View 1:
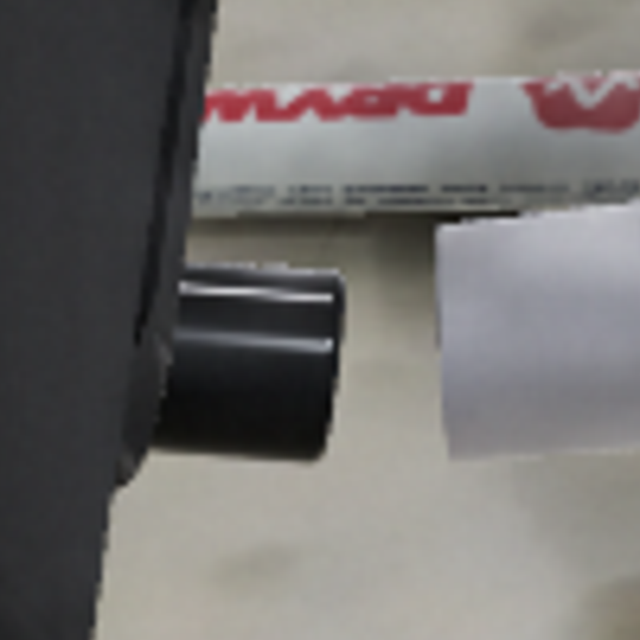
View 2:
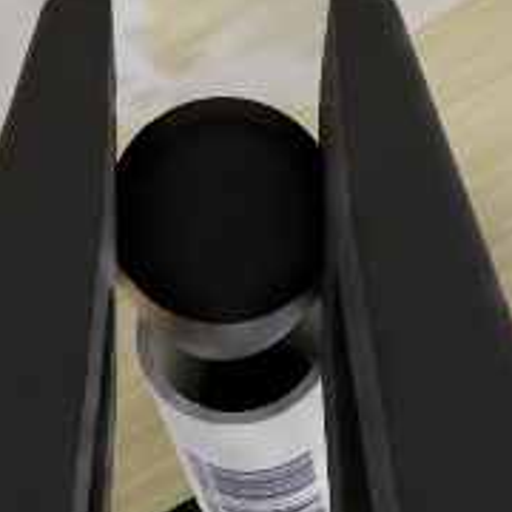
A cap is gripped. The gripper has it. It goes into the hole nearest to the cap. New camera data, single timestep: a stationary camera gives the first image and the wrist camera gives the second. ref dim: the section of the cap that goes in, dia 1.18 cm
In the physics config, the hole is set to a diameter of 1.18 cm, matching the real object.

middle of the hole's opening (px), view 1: (445, 345)
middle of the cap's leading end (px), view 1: (333, 369)
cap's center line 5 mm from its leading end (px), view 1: (250, 363)
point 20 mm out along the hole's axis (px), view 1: (109, 378)
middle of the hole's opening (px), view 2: (236, 327)
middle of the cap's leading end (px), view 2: (223, 273)
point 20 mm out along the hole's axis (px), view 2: (205, 219)
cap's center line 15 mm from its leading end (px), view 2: (223, 234)
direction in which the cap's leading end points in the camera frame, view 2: [-0.11, 0.24, 0.96]
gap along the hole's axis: 6.5 mm
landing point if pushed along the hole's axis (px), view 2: (233, 306)
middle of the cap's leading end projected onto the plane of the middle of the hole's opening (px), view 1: (446, 358)
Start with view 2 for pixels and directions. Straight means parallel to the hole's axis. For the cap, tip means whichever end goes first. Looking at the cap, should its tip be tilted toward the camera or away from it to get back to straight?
toward
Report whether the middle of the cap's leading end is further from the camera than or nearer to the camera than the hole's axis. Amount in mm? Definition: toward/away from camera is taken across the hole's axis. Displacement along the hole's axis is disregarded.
further, 1.5 mm
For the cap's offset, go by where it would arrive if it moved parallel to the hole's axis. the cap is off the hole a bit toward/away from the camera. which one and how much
away, 1.5 mm
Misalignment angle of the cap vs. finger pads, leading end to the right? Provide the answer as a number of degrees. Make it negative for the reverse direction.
1
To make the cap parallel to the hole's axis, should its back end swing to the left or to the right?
left
